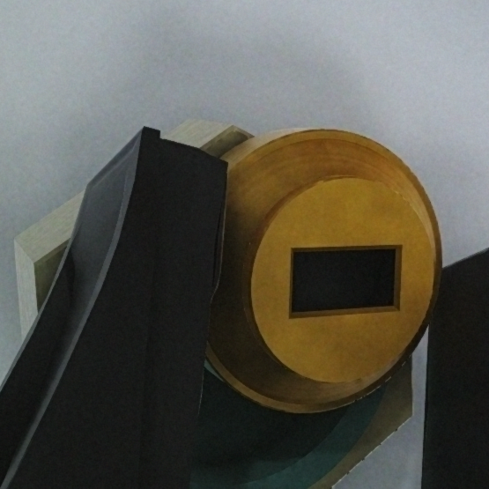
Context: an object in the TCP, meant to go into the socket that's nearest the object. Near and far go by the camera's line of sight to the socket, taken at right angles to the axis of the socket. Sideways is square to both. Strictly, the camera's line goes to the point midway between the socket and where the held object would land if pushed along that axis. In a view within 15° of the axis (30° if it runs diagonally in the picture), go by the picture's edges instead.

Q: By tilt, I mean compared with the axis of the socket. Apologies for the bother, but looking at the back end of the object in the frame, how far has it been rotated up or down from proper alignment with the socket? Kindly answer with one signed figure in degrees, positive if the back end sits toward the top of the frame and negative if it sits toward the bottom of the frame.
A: +2°
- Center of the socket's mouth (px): (245, 348)
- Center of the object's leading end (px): (298, 263)
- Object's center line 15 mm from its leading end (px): (340, 278)
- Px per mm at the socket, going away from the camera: 5.7
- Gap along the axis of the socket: 2 mm
